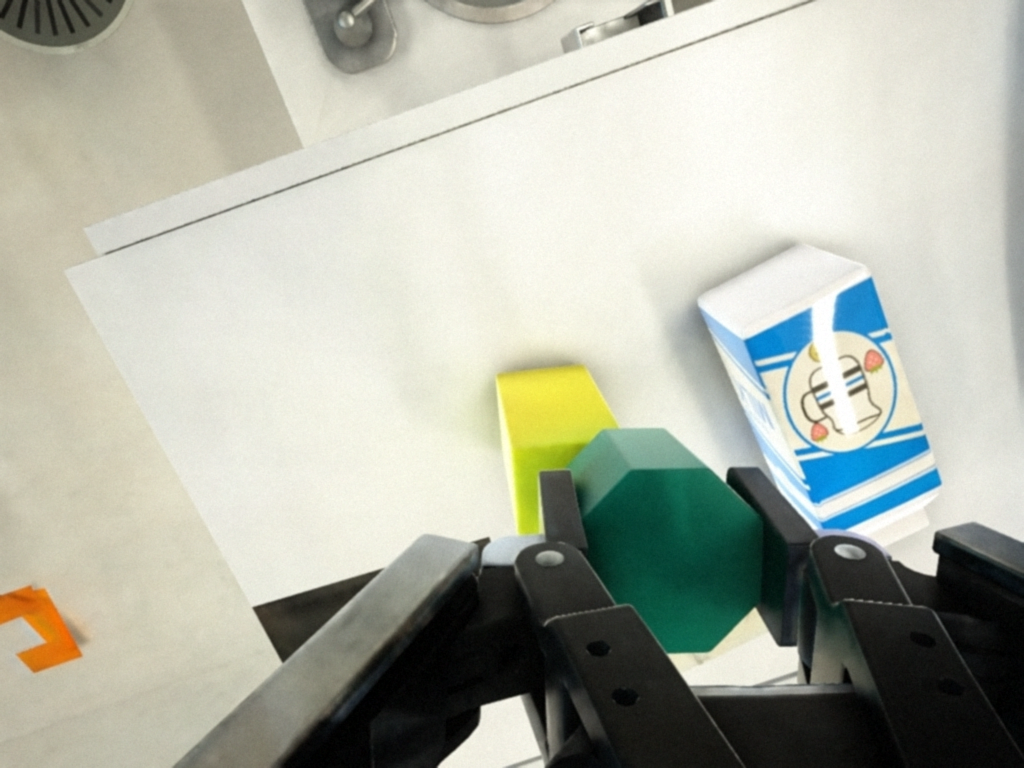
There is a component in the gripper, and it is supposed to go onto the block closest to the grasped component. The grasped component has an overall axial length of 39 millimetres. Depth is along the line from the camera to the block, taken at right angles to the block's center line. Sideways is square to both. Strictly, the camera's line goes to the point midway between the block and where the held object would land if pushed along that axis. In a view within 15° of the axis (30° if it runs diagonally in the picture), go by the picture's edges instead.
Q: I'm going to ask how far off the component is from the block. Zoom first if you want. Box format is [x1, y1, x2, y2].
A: [390, 330, 800, 740]
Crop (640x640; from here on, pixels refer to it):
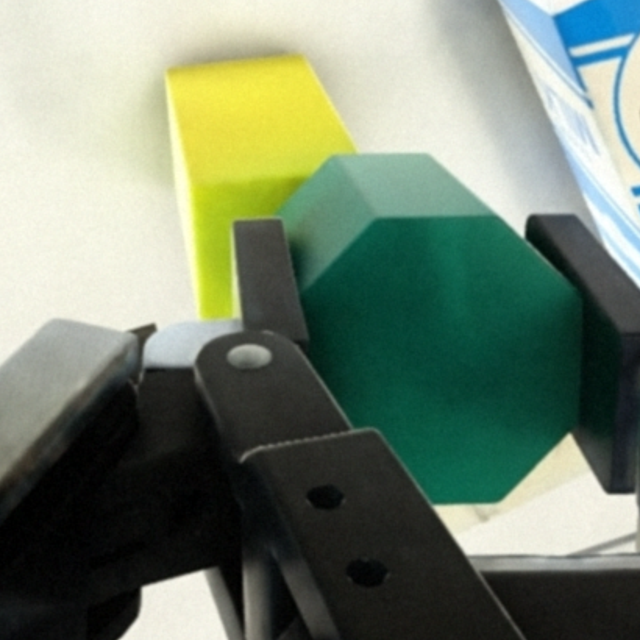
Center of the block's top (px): (284, 258)
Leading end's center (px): (381, 269)
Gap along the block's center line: 9 mm
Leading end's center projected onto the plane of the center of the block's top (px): (368, 243)
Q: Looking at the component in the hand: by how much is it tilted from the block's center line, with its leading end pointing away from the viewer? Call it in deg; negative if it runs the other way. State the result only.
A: +13
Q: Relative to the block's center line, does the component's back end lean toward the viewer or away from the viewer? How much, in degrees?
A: 13° toward
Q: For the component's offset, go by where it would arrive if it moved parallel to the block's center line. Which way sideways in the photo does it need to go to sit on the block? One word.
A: left
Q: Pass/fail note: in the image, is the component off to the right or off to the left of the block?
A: Off to the right
